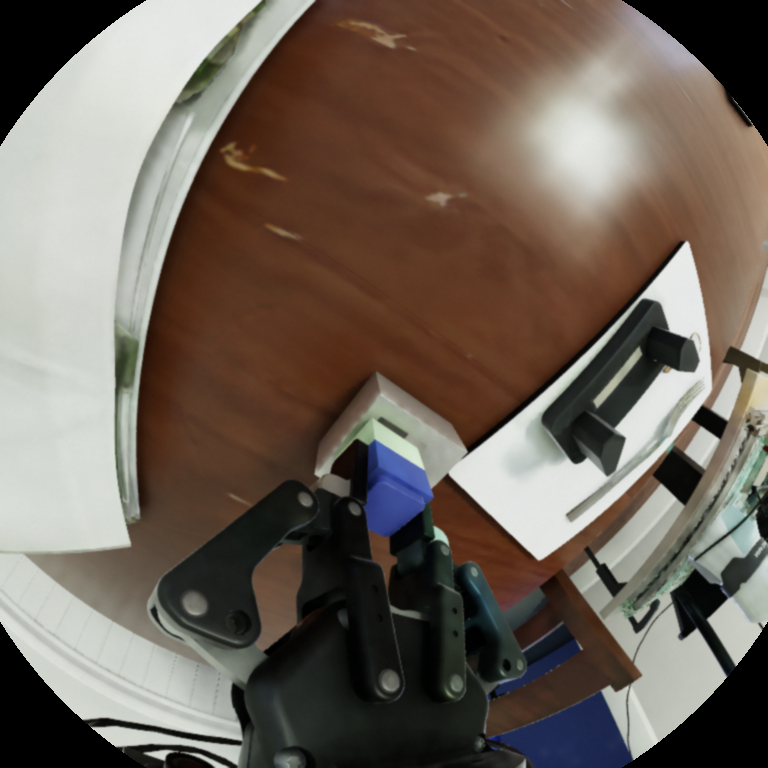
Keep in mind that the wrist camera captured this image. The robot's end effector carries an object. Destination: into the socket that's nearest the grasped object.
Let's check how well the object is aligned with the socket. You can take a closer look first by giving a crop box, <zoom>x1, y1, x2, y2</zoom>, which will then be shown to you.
<zoom>290, 340, 470, 520</zoom>
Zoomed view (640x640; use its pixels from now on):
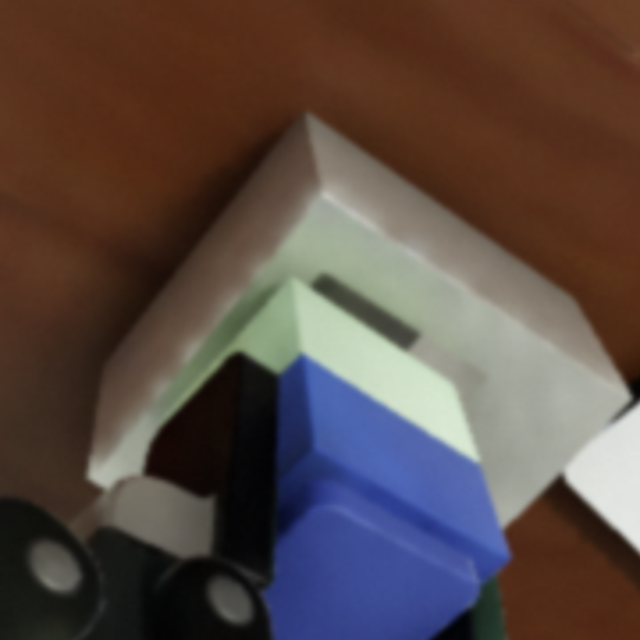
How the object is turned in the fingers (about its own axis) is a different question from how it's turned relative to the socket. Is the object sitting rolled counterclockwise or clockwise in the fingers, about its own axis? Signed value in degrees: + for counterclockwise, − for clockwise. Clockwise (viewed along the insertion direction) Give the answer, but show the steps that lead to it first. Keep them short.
Across its leading end, its midline runs from (243, 468) to (376, 331)
Square in the fingers, that would run from (242, 468) to (376, 332)
So it's rolled about 0°
So: 0
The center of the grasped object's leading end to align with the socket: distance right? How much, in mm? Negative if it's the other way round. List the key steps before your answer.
Leading end at (307, 403), socket at (342, 401)
Gap along the axis ≈ 1.7 mm
Pushed straight in, it lands at (306, 396)
Its miss has a component of 34.5 px left
Scale that way ≈ 6.56 px/mm
Offset = 34.5 / 6.56 = 5.3 mm
So: 5.3
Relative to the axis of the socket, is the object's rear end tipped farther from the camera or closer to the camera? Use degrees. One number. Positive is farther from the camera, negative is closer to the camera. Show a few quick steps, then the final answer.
If it were straight, the object would be seen about 35° from end-on
It's seen about 36° from end-on
Its rear end leans 36 - 35 = 1° farther from the camera, so its leading end points closer to the camera
So: 1
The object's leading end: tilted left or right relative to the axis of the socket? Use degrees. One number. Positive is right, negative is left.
0
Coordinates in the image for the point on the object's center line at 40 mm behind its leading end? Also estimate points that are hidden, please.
(333, 591)
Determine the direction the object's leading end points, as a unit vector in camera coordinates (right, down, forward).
[-0.10, -0.39, 0.92]
